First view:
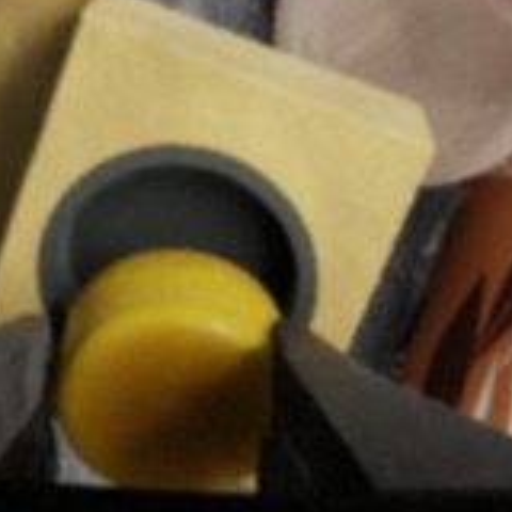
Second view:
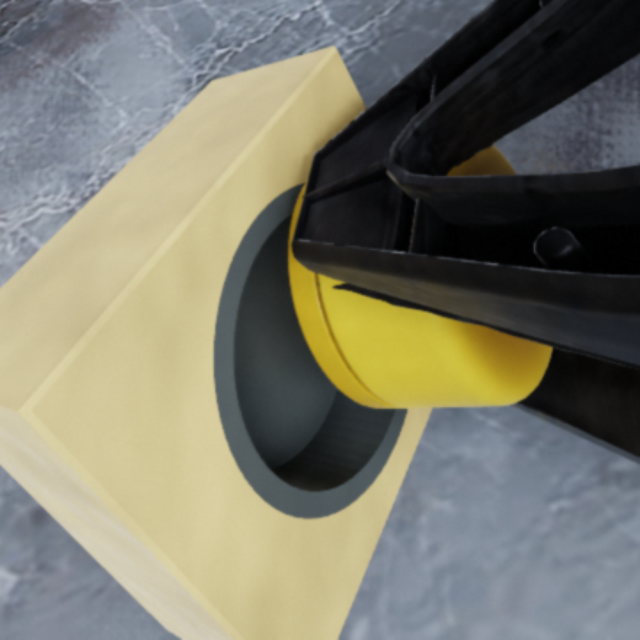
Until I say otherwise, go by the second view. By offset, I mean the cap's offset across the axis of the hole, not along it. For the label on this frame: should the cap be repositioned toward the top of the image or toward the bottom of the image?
Bottom
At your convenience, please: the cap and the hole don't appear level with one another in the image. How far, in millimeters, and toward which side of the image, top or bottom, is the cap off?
Toward the top, 8 mm
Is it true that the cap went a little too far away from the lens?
Yes
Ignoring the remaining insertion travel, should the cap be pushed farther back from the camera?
No.
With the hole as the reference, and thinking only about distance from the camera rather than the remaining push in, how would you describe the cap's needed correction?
Closer to the camera
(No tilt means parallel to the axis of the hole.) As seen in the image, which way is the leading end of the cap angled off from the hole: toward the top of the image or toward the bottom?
bottom
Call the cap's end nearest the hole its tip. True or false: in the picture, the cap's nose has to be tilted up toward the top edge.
True
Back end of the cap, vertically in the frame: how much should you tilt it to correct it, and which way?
8.0°, down
